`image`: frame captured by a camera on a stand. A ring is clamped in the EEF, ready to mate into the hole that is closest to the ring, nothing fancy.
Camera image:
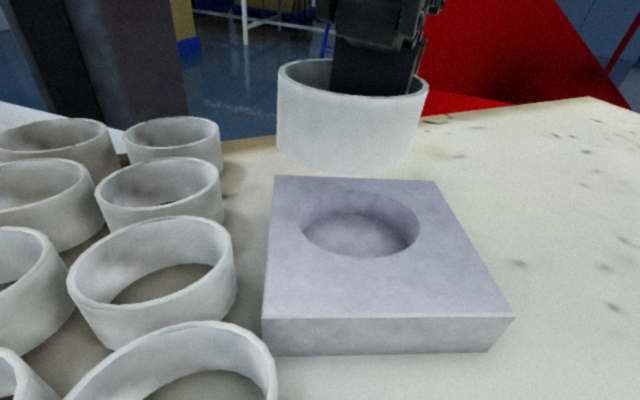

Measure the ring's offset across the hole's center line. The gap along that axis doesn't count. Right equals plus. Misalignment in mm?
-7.9 mm
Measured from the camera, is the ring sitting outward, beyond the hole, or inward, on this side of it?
Outward
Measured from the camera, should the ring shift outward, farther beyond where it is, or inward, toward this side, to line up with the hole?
Inward
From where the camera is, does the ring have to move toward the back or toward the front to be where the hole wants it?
front
